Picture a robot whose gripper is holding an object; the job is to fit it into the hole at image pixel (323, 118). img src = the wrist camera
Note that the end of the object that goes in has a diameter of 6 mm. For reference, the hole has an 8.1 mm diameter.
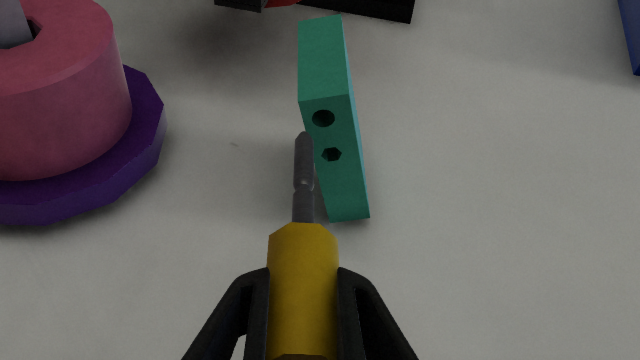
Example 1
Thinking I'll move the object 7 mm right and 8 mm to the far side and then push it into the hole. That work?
Not yet. Tilt the object's rear end 7 degrees to the far side, pivoting on its leading end. Then make that move, and slide it straight in.
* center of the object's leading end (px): [304, 135]
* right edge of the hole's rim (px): [334, 118]
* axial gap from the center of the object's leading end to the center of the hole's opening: 17 mm
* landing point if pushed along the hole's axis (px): [304, 101]
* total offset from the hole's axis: 10 mm
